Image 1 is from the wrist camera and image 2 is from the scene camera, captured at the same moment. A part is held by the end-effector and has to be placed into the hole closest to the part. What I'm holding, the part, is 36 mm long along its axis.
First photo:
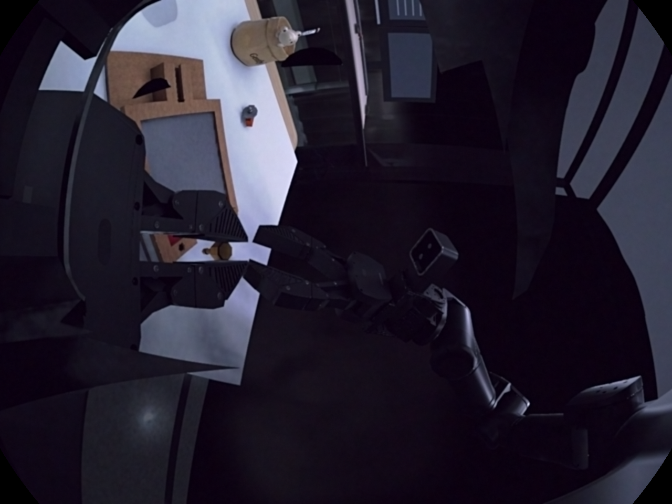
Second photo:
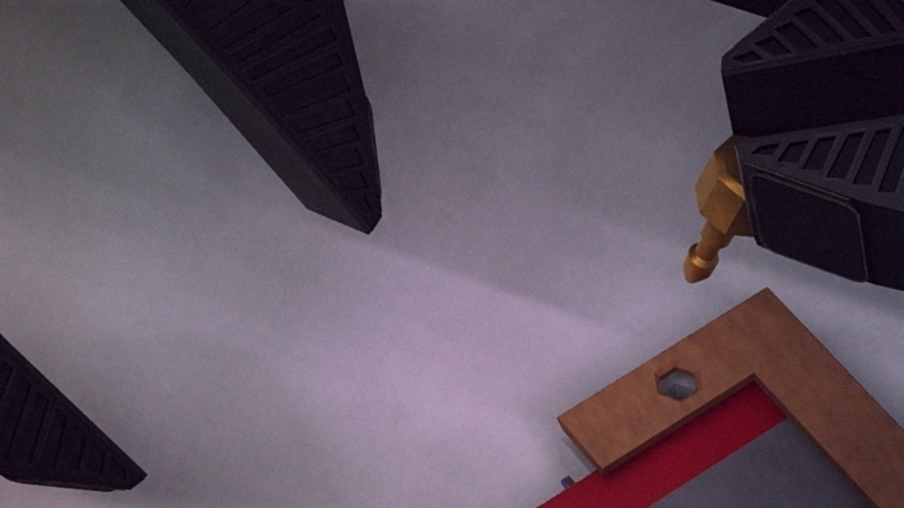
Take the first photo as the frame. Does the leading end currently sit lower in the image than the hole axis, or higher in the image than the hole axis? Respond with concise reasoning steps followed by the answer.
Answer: Leading end at (202,251), hole at (181,247)
Gap along the axis ≈ 30.0 mm
Pushed straight in, it lands at (179,250)
Its miss has a component of 3.1 px down in the image
Scale that way ≈ 1.04 px/mm
Offset = 3.1 / 1.04 = 3.0 mm
=> lower
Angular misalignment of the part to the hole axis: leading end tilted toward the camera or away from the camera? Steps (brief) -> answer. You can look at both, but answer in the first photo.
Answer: If it were straight, the part would be seen about 51° from end-on
It's seen about 31° from end-on
Its rear end leans 51 - 31 = 20° toward the camera, so its leading end points away from the camera
=> away
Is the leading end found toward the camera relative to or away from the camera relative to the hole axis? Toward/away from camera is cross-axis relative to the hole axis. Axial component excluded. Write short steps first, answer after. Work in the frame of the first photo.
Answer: The first photo: leading end at (202,251), hole at (181,247)
The second photo: leading end at (690,278), hole at (678,380)
Let g be the gap along the axis, d the offset away from the first photo's camera, and s the offset downward in the first photo
s ≈ 2.9 mm
In the first photo it looks 19.6 mm out along the axis: 0.72 g + 0.69 d - 0.01 s = 19.6
In the second photo it looks 2.4 mm across the axis (right is positive): -0.99 d - 0.13 s = 2.4
Solving: g = 30.0 mm, d = -2.8 mm
=> toward
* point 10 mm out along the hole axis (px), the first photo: (189,247)
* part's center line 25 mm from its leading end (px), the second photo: (735,201)
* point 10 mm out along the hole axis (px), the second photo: (678,352)
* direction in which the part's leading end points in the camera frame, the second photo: [-0.27, 0.57, 0.77]
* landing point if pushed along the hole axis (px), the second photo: (690,366)
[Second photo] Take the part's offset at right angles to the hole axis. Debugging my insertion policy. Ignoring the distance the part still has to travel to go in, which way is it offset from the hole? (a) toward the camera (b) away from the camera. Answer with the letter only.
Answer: b
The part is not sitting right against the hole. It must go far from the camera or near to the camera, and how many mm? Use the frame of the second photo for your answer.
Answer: Near to the camera, by 3.3 mm.
